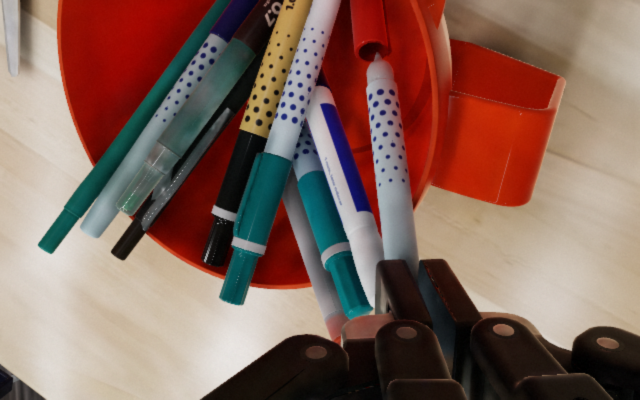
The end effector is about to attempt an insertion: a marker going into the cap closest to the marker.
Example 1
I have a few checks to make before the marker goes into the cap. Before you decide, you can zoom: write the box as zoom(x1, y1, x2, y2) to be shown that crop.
zoom(310, 20, 440, 150)
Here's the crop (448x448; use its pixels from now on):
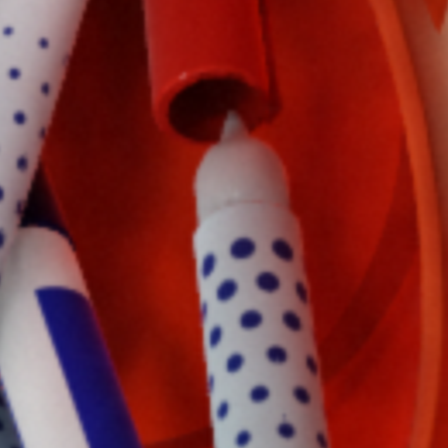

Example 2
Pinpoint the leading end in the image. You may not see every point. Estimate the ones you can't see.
x=232, y=113

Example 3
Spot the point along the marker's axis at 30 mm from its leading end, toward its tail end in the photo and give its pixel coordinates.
x=262, y=366

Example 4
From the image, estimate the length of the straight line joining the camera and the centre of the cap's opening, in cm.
21.8 cm

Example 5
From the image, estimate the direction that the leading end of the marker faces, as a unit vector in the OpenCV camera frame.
[-0.05, -0.88, 0.48]

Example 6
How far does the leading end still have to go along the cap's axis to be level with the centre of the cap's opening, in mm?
0.9 mm

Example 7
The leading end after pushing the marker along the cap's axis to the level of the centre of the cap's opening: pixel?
x=231, y=106

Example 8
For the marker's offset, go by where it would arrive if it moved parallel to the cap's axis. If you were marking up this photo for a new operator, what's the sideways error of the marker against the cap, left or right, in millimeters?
Right, 1.7 mm

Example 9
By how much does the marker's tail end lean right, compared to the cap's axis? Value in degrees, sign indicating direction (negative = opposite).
0.1
